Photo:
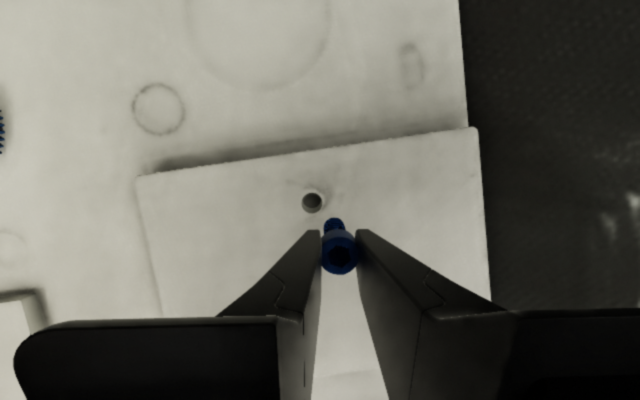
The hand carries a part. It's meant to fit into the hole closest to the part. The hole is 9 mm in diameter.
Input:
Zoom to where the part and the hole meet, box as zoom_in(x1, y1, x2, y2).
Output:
zoom_in(280, 150, 390, 260)
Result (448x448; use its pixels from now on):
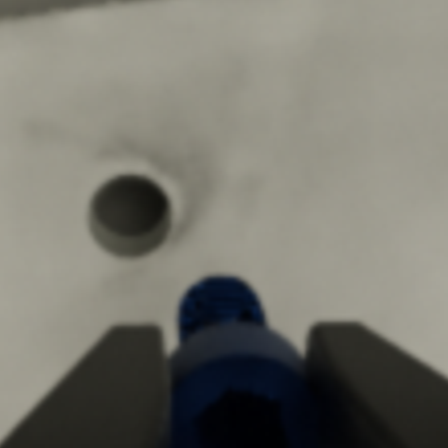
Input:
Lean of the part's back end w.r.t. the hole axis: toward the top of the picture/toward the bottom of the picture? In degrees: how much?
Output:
6 deg down
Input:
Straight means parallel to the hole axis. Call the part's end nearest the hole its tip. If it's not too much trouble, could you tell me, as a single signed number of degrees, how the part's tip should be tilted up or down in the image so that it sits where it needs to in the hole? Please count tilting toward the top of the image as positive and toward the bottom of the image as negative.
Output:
-6°
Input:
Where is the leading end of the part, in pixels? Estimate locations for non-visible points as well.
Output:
(219,314)
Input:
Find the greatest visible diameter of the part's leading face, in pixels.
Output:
87
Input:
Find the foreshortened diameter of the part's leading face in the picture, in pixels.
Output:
81
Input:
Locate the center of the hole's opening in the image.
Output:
(130,216)
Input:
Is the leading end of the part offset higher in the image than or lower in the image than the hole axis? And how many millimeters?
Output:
7 mm lower
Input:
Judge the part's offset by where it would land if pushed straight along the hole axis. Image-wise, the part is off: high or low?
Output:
Low
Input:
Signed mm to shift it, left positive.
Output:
8 mm
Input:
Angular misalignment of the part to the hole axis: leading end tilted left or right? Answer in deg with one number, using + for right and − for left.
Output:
0
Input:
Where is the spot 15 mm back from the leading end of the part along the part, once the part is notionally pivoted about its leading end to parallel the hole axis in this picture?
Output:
(231,353)
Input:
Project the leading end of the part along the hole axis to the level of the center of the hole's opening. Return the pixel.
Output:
(208,277)
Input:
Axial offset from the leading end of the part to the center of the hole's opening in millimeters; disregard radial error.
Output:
Unclear from nearly end-on: about 6 to 22 mm. A look from the side would help.
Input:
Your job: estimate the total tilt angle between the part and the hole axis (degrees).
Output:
6
